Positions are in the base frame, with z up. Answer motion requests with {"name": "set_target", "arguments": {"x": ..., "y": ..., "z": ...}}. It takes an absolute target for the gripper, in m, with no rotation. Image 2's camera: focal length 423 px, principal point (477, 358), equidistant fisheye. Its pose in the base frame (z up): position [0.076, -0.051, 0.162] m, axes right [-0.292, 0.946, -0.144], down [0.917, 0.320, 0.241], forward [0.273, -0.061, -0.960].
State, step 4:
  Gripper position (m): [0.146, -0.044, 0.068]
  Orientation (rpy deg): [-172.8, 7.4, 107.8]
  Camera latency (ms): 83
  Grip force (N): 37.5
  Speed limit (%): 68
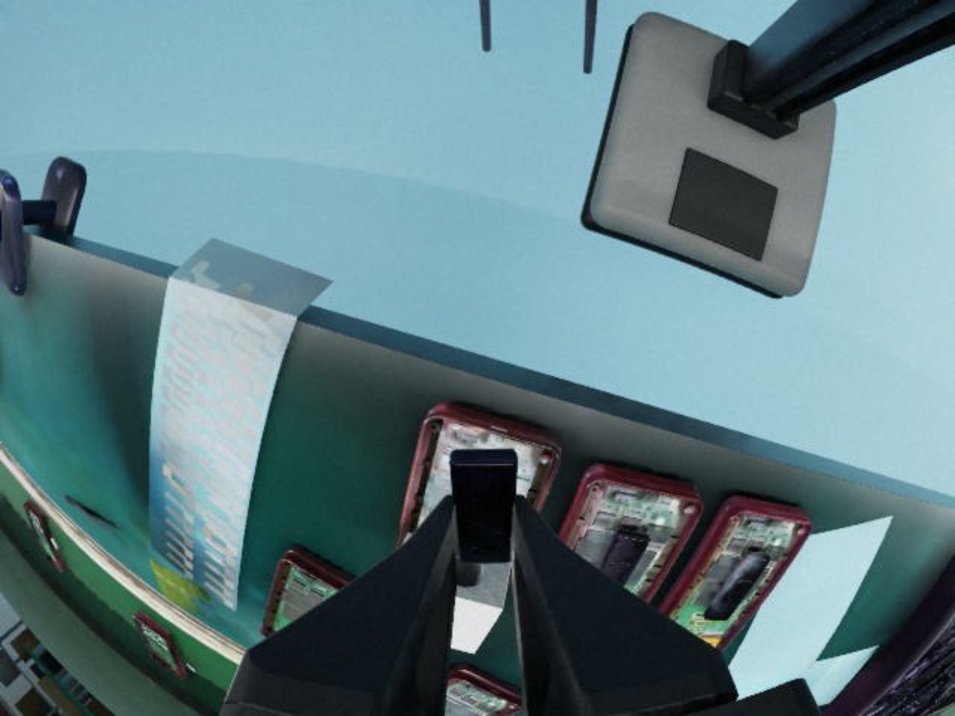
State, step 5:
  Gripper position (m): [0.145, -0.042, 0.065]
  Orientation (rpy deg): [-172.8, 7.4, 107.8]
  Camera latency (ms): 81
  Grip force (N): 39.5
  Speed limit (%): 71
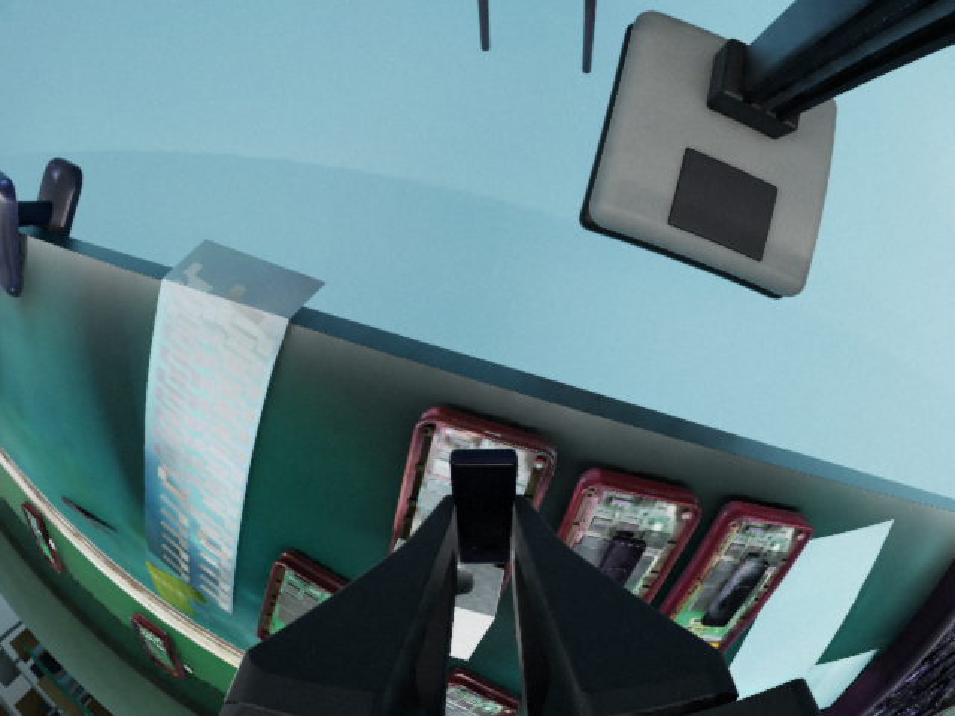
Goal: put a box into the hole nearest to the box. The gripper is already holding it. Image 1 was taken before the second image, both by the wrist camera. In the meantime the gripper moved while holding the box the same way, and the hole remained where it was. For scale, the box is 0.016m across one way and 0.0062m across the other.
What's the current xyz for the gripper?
[0.145, -0.042, 0.065]
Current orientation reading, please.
[-172.8, 7.4, 107.8]
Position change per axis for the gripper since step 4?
[-0.001, 0.002, -0.003]
